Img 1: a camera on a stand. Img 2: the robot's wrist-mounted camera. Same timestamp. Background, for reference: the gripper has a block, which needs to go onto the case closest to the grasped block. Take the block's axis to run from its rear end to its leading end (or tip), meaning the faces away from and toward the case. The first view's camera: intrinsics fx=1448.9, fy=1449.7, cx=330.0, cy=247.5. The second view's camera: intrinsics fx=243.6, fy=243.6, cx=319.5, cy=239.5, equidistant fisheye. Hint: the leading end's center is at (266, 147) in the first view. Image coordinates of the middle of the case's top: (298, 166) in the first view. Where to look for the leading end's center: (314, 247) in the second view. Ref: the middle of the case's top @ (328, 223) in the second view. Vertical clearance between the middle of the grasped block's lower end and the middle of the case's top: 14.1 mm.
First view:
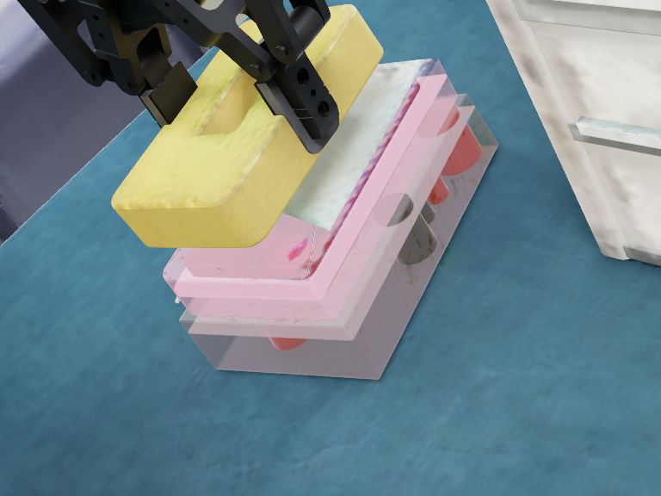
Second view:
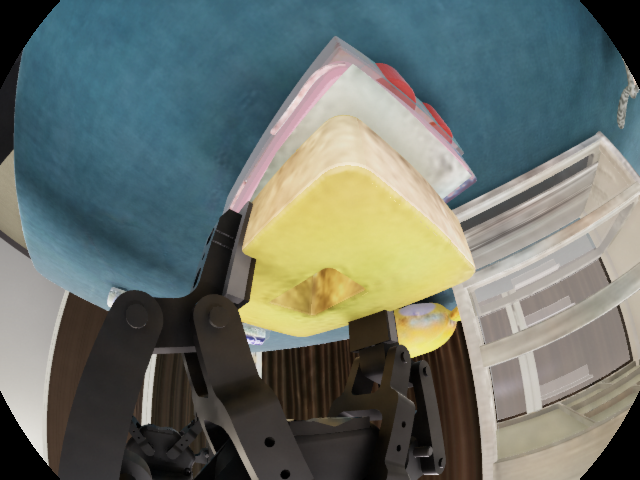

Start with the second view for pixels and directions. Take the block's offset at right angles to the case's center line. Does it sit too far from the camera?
No.
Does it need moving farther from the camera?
Yes.
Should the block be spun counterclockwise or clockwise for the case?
Counterclockwise
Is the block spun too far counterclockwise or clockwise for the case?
Clockwise
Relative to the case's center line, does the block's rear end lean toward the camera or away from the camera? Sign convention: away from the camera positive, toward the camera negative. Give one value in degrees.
-1
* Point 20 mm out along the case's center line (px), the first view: (275, 130)
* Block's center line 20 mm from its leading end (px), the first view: (239, 111)
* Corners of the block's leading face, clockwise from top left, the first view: (271, 61), (391, 46), (260, 250), (139, 249)
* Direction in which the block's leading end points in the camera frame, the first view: [0.51, 0.67, 0.54]
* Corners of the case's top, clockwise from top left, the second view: (348, 56), (479, 182), (320, 288), (212, 258)
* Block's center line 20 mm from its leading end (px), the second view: (311, 288)
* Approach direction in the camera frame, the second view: [-0.04, -0.81, 0.58]
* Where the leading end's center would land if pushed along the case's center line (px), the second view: (313, 222)
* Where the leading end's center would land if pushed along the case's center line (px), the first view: (282, 172)
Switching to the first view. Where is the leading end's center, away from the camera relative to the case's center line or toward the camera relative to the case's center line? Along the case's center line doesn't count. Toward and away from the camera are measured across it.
Away
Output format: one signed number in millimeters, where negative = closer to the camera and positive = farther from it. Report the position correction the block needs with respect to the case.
-2.6
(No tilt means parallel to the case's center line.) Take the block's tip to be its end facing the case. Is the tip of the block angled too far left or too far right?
Too far right
